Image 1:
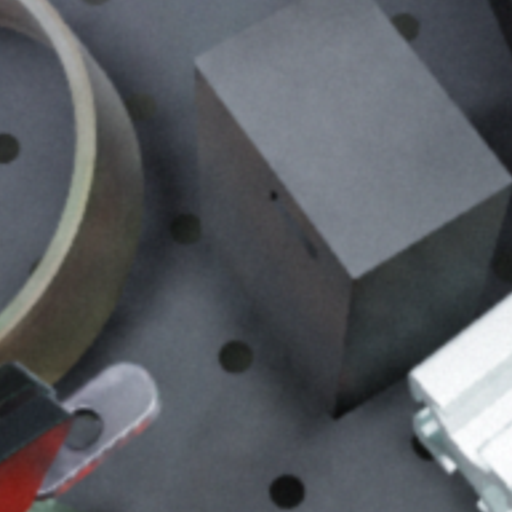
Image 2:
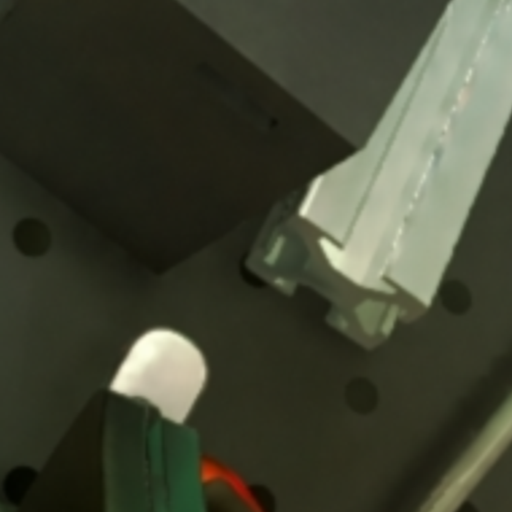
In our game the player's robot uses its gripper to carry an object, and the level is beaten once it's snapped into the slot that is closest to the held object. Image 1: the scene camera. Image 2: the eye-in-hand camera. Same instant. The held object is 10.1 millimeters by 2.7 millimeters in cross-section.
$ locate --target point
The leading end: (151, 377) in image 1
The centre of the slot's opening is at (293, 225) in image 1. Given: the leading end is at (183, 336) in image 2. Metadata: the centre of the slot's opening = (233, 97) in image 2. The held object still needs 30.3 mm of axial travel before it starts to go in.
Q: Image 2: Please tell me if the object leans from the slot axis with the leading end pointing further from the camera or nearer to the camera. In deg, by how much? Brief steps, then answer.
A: If it were straight, the object would be seen about 65° from end-on
It's seen about 74° from end-on
Its back end leans 74 - 65 = 9° further from the camera, so its leading end points nearer to the camera
So: 9° nearer
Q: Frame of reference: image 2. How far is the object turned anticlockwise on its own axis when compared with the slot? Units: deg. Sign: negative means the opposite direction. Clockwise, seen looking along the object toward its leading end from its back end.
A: +5
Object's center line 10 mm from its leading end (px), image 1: (93, 422)
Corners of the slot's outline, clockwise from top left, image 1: (271, 187), (316, 249), (315, 262), (270, 201)
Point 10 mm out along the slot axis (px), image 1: (235, 259)
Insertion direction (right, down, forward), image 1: [0.83, -0.51, 0.23]
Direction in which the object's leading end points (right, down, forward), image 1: [0.78, -0.61, 0.11]
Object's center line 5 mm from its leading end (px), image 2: (161, 374)
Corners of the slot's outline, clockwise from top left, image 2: (187, 73), (203, 60), (279, 122), (263, 134)
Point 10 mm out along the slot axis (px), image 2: (194, 158)
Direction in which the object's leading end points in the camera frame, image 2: [0.47, -0.83, 0.30]
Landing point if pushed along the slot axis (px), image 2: (303, 140)
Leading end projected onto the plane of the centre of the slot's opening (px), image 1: (330, 267)
